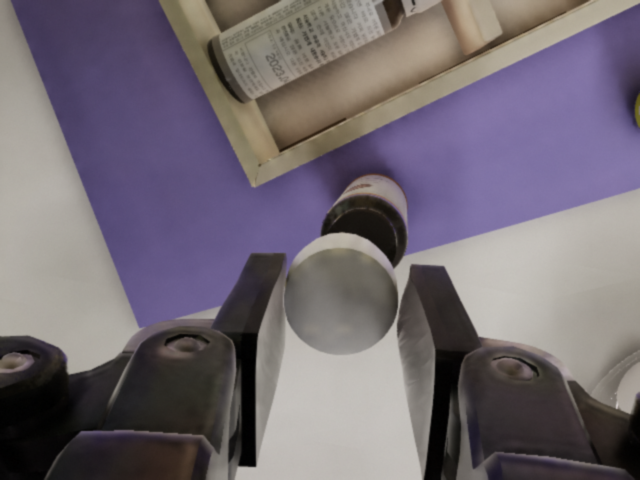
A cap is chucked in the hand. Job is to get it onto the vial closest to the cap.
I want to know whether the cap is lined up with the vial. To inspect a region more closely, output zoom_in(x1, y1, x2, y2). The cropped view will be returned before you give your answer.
zoom_in(250, 170, 460, 380)
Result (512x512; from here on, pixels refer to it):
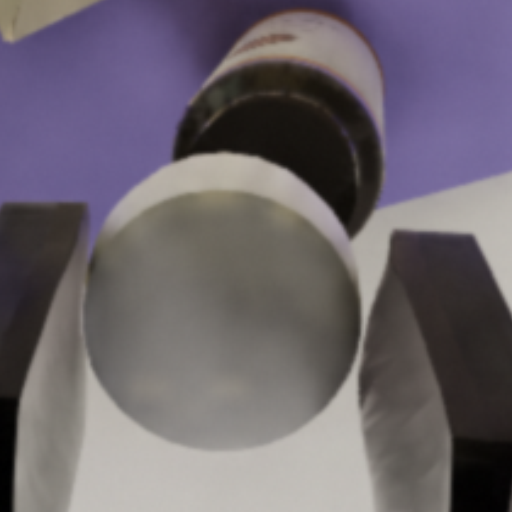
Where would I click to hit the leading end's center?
(223,270)
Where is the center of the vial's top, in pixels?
(269,186)
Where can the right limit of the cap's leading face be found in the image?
(346,272)
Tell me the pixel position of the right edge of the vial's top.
(358,189)
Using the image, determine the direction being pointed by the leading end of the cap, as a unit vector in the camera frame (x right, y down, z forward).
[0.06, -0.23, 0.97]
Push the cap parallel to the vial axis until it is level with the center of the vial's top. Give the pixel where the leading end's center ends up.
(251,192)
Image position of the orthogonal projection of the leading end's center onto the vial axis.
(245,262)
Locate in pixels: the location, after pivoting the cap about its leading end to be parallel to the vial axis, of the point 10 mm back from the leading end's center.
(209,307)
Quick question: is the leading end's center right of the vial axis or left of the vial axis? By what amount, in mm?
Left, 1.9 mm
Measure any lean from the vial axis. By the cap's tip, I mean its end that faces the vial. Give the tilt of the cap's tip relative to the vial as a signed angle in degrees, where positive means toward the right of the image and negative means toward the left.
-5°
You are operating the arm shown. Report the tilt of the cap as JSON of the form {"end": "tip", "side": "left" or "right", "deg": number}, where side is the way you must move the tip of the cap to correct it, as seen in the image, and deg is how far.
{"end": "tip", "side": "right", "deg": 5}
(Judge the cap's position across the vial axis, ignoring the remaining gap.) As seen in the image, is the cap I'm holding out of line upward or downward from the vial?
downward
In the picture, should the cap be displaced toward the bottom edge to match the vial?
No
